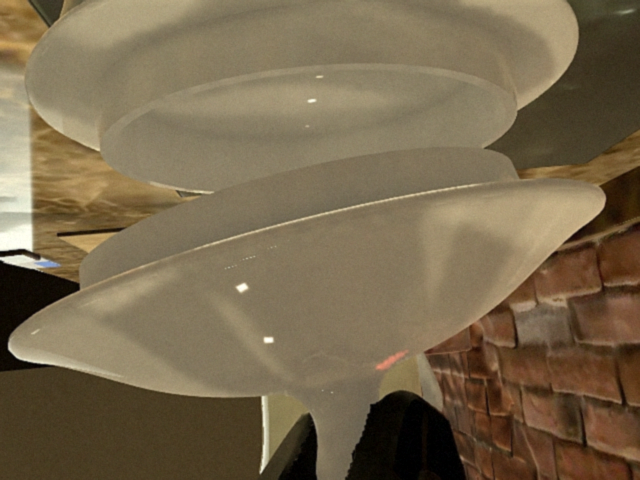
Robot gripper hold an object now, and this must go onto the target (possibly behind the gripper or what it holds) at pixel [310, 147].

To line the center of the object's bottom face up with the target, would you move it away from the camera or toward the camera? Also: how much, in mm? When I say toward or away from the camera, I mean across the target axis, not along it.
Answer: Away, 4.1 mm
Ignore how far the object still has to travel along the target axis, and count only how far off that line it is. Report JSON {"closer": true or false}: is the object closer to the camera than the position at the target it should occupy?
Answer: {"closer": true}
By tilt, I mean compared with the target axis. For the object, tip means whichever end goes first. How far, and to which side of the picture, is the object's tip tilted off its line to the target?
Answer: 8° to the left
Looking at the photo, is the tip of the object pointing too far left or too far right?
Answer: It's pointing too far left.
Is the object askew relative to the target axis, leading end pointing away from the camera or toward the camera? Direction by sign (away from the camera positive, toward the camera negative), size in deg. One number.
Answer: 2
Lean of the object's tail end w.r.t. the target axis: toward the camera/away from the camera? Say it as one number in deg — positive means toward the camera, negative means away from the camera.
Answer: 2
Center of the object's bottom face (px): (301, 231)
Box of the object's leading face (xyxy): [79, 146, 513, 287]
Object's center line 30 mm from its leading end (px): (343, 399)
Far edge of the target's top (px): (313, 192)
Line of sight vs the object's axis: 78°
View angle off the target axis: 73°
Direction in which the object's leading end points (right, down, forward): [-0.24, -0.95, 0.19]
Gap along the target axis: 16.3 mm
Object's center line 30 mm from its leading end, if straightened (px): (317, 403)
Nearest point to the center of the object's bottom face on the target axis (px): (319, 233)
